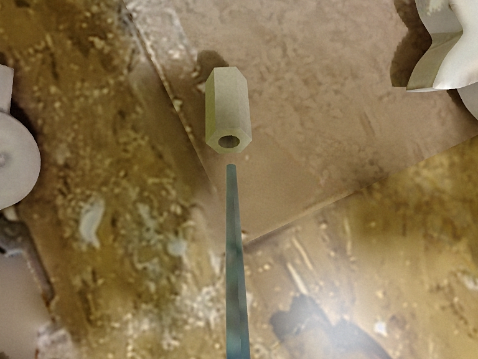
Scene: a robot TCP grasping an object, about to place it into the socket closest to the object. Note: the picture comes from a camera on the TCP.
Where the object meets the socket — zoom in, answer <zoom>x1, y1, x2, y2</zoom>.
<zoom>180, 80, 360, 260</zoom>
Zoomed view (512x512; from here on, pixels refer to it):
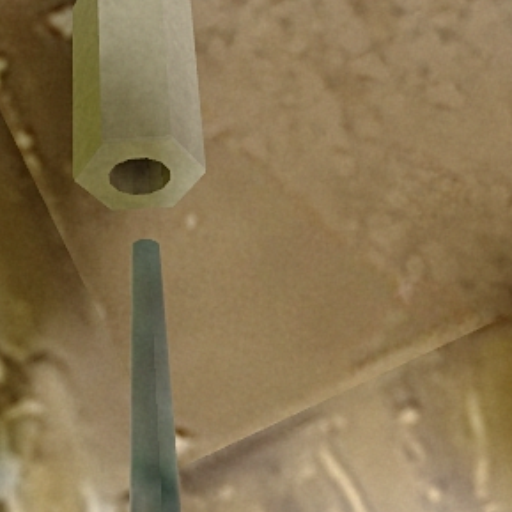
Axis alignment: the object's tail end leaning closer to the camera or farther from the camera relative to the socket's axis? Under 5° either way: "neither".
neither
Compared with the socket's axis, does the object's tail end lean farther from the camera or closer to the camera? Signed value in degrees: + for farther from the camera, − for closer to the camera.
-2
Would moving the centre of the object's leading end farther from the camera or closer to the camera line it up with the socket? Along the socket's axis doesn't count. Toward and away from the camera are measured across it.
farther
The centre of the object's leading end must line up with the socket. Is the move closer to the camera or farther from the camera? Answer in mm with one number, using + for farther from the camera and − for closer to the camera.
2.0
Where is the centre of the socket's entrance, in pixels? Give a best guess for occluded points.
(139, 176)
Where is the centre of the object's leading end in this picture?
(145, 246)
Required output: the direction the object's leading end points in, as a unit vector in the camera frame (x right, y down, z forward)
[-0.05, -0.85, 0.52]
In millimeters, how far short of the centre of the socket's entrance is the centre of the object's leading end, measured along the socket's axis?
11.9 mm
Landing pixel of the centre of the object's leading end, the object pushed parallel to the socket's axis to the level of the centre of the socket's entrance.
(141, 167)
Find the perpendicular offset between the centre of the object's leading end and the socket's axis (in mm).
2.0 mm
